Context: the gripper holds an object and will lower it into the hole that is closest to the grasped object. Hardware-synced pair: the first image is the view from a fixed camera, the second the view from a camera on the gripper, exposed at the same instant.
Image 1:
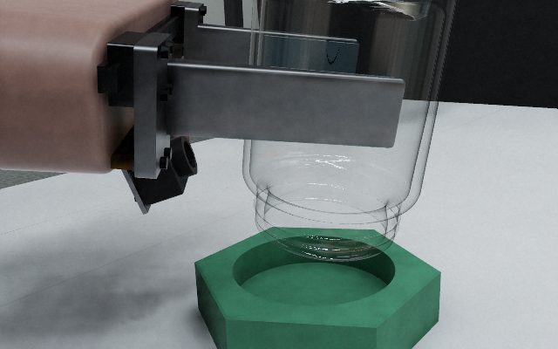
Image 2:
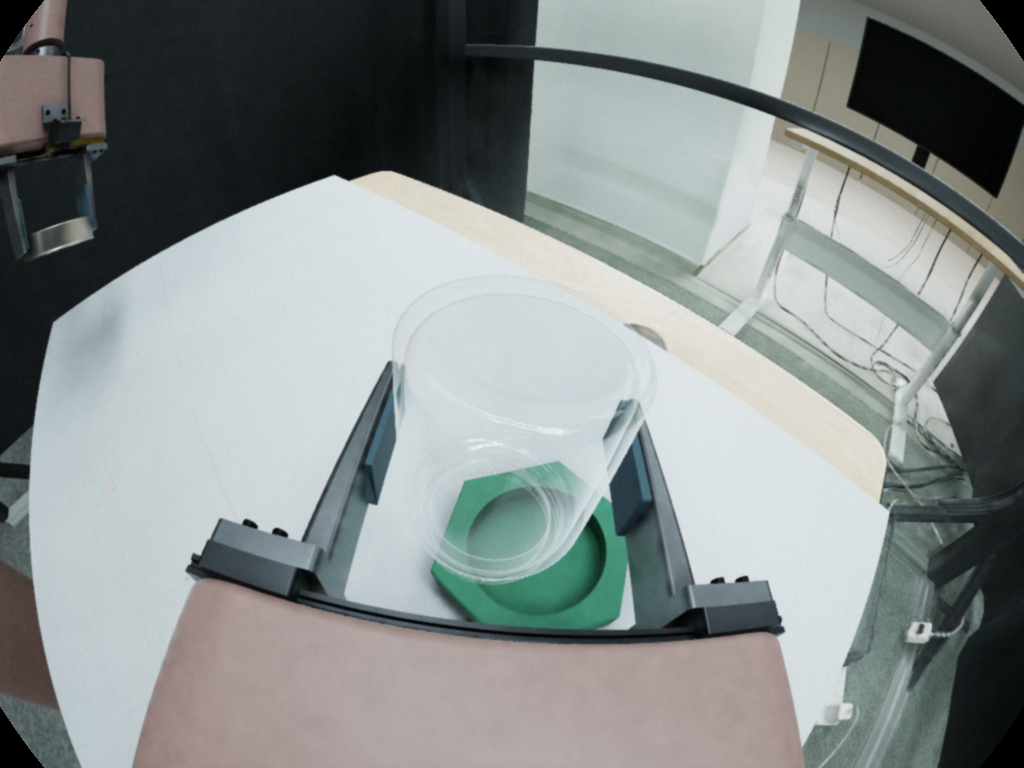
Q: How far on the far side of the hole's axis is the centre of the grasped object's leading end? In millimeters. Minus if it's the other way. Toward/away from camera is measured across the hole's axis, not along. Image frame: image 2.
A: +6.2
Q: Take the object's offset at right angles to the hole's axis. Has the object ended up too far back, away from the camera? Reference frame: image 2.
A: Yes
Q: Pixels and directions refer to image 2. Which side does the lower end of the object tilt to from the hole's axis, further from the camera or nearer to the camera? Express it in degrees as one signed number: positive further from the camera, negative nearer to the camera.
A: -7
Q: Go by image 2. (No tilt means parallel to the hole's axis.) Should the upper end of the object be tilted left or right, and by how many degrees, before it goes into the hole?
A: Left, 6 degrees
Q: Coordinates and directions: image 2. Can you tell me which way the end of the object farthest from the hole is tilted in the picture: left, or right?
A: Right
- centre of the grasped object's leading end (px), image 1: (323,226)
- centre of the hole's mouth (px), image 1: (312,265)
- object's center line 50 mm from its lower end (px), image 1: (338,116)
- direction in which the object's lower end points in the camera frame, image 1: [-0.09, 0.93, 0.36]
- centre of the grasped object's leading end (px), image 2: (488,523)
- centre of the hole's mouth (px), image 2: (537,547)
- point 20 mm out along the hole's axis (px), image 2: (541,530)
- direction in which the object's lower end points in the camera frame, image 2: [-0.16, 0.75, 0.64]
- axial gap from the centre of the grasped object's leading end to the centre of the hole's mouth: 7.6 mm
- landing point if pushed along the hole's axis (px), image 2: (488,529)
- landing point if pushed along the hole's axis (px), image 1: (324,242)
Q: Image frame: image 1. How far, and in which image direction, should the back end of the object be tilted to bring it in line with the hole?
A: 8° to the left
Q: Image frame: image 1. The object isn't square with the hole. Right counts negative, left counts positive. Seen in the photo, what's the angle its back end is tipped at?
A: -8°
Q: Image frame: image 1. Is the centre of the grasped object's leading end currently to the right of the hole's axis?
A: yes
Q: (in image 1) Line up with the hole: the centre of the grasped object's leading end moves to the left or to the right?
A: left
